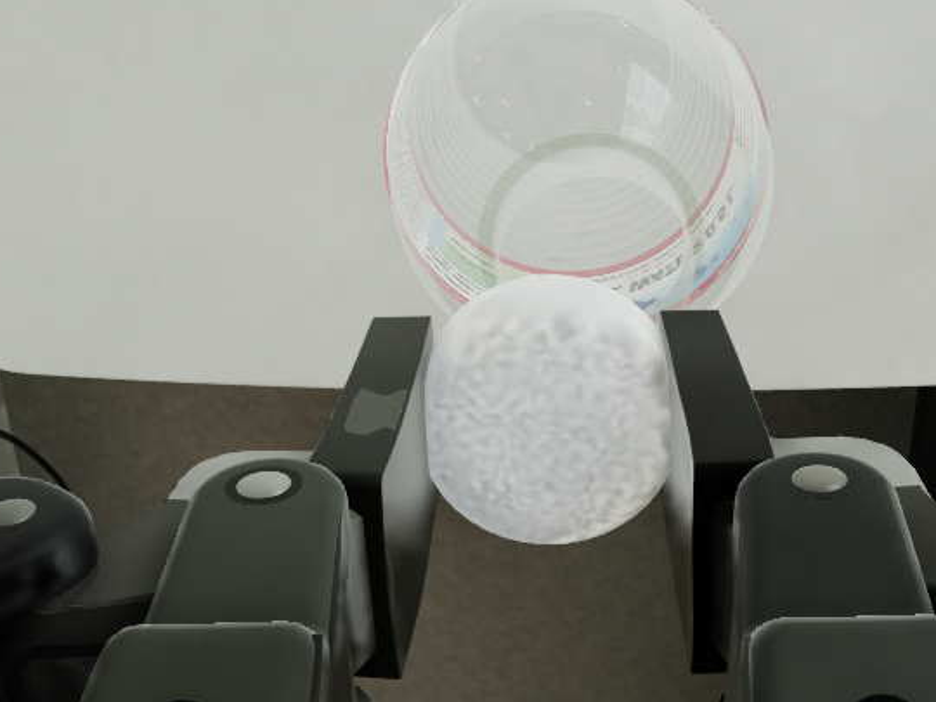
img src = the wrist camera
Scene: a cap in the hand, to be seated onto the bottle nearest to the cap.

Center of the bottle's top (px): (595, 272)
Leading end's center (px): (550, 392)
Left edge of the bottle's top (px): (495, 280)
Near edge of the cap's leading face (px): (540, 273)
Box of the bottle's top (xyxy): [496, 175, 695, 364]
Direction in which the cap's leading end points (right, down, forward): [0.08, -0.24, 0.97]
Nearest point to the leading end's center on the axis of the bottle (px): (597, 283)

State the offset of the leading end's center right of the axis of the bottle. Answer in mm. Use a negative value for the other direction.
-6.1

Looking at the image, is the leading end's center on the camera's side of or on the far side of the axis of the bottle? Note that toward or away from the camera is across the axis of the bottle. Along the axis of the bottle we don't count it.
Far side

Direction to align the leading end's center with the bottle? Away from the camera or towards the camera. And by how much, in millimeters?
12.6 mm towards

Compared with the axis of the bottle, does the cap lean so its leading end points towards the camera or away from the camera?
Away

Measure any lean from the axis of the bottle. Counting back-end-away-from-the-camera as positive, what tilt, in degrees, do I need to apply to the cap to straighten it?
2 degrees
